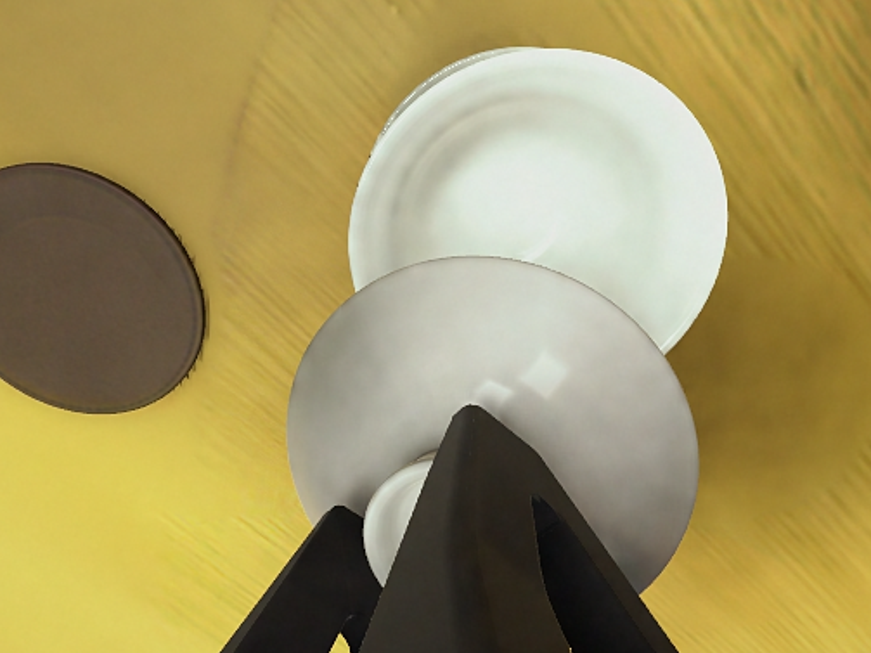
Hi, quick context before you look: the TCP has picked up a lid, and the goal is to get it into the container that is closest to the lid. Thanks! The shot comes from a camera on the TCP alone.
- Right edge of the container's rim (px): (713, 202)
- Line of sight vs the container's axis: 19 degrees
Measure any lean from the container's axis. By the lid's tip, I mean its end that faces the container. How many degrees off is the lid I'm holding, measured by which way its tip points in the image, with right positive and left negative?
7°
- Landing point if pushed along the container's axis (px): (464, 351)
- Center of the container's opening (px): (532, 252)
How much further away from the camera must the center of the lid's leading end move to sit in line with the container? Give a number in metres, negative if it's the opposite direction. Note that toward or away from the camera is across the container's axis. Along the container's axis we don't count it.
-0.0208
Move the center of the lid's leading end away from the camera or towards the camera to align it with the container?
Towards
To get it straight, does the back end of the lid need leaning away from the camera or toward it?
Away from the camera
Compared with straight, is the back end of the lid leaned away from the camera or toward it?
Toward the camera
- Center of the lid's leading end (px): (475, 455)
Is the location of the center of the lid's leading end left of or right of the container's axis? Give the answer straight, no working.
Left
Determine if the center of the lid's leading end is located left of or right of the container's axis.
Left
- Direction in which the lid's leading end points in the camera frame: [0.24, -0.19, 0.95]
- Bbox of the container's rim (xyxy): [360, 66, 712, 401]
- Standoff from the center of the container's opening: 0.0422 m
